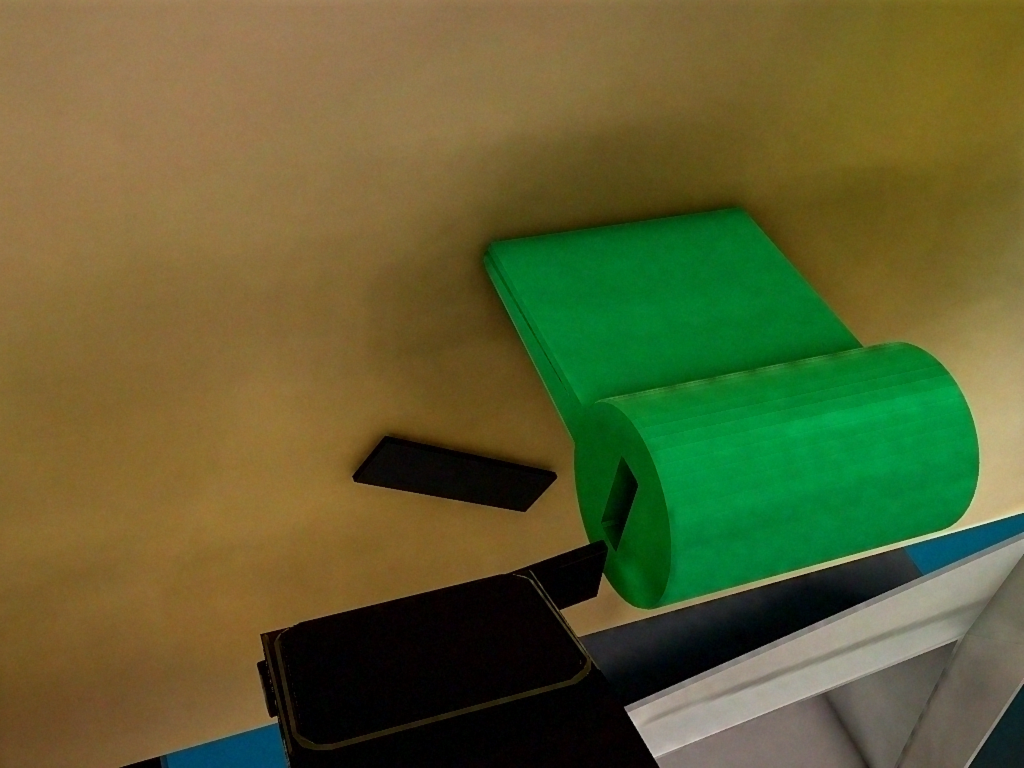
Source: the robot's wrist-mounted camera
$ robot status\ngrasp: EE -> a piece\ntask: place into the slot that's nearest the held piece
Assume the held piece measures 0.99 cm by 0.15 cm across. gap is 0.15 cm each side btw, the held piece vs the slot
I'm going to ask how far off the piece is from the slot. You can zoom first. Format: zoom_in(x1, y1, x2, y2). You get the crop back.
zoom_in(470, 390, 770, 690)
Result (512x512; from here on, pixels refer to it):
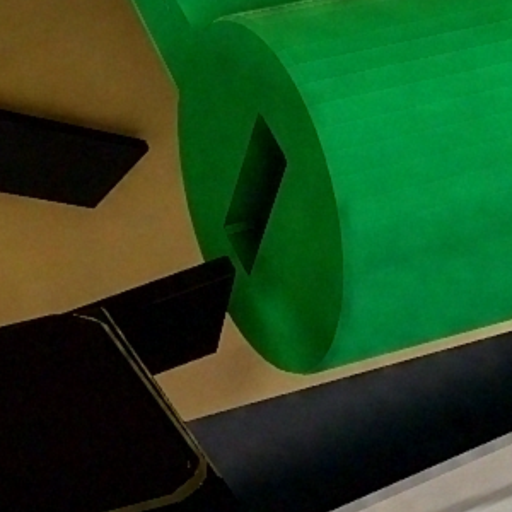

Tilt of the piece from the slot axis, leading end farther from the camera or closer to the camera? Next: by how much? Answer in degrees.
3° closer

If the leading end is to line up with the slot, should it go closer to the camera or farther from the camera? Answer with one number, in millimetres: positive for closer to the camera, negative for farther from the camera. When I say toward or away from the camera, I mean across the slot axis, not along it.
-3

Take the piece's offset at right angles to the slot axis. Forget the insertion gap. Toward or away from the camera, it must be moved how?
Away from the camera

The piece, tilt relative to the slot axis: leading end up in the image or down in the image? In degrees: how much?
5° up

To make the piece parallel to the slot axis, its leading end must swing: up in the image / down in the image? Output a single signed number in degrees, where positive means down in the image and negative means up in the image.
5
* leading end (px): (222, 304)
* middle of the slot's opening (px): (253, 196)
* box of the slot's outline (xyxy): [222, 110, 287, 278]
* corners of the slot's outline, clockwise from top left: (259, 110), (287, 161), (249, 278), (222, 228)
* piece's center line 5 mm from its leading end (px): (152, 329)
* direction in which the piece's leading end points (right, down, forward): [0.91, -0.27, 0.31]
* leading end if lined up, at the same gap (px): (180, 213)
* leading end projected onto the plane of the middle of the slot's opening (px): (297, 285)
